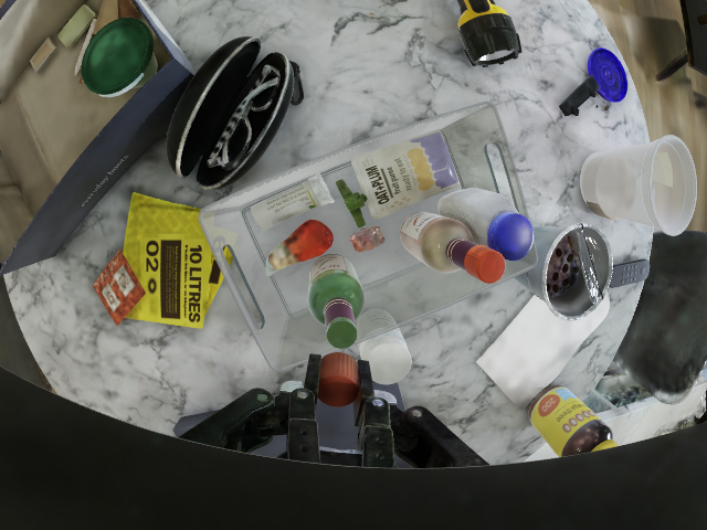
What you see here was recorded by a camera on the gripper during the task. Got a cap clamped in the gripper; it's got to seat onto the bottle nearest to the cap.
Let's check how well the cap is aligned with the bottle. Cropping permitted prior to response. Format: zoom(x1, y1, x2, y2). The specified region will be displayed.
zoom(270, 280, 390, 400)
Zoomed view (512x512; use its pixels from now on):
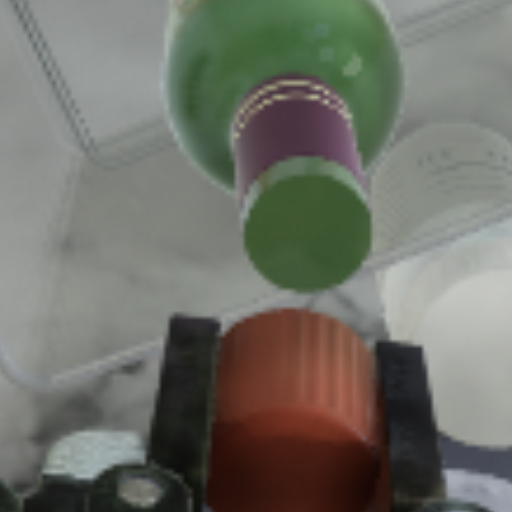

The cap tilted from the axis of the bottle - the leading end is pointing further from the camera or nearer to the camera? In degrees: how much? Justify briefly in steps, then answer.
If it were straight, the cap would be seen about 30° from end-on
It's seen about 36° from end-on
Its tail end leans 36 - 30 = 6° further from the camera, so its leading end points nearer to the camera
So: Nearer, 6 degrees

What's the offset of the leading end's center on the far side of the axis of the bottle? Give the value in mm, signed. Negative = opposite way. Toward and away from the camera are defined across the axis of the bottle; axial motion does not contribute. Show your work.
Leading end at (290, 378), bottle at (308, 234)
Gap along the axis ≈ 34.9 mm
Pushed straight on, it lands at (278, 271)
Its miss has a component of 32.6 px further from the camera
Scale that way ≈ 5.74 px/mm
Offset = 32.6 / 5.74 = 5.7 mm
So: 5.7

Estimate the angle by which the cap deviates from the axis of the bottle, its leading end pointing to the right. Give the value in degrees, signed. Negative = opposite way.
5

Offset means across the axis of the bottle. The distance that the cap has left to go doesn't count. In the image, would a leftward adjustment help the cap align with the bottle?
No

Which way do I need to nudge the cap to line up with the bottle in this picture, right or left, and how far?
Right, 5.5 mm

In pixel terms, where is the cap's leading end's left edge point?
(204, 385)

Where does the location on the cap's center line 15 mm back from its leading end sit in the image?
(288, 447)

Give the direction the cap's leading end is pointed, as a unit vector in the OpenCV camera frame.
[-0.03, -0.33, 0.94]

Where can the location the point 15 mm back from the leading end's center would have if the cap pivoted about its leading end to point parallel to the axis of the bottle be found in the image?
(296, 435)
